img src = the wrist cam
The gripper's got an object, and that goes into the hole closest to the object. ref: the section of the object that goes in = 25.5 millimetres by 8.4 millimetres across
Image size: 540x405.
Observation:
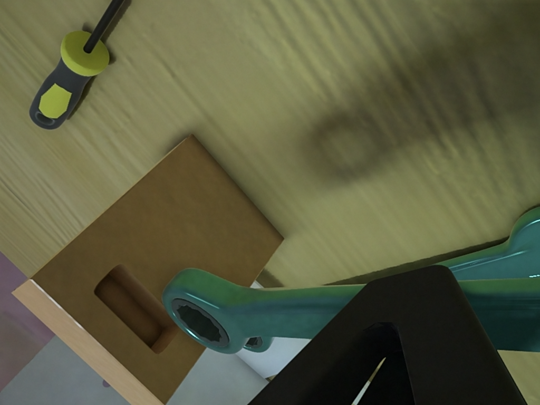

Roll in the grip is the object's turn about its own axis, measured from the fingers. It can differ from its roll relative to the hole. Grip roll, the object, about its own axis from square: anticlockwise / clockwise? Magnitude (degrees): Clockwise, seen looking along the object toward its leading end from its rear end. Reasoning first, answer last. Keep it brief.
Across its leading end, its midline runs from (173, 323) to (191, 300)
Square in the fingers, that would run from (172, 322) to (191, 300)
So it's rolled about 2° anticlockwise
Answer: anticlockwise, 2°
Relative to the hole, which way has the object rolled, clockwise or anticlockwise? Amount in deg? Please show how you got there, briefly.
Across its leading end, its midline runs from (173, 323) to (191, 300)
Matched to the hole, that would run from (173, 322) to (191, 300)
So it's rolled about 1° anticlockwise
Answer: anticlockwise, 1°
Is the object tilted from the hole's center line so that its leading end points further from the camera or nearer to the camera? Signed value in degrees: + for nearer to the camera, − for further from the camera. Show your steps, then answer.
Leading end at (182, 311)
50 mm back along its center line: (309, 312)
If it were straight, that would be at (296, 278)
The difference has a component of 4.9 px further from the camera
At about 3.63 px/mm, that's 4.9 / 3.63 = 1.3 mm
Its rear end leans asin(1.3 / 50) = 1° that way, so its leading end points nearer to the camera
Answer: 1
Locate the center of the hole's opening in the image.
(139, 308)
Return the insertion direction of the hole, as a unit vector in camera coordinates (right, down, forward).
[-0.60, 0.29, 0.75]
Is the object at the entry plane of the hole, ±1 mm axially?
no
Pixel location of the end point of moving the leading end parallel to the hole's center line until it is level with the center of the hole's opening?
(143, 322)
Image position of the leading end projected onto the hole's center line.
(177, 295)
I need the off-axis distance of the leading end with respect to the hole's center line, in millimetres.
4.5 mm
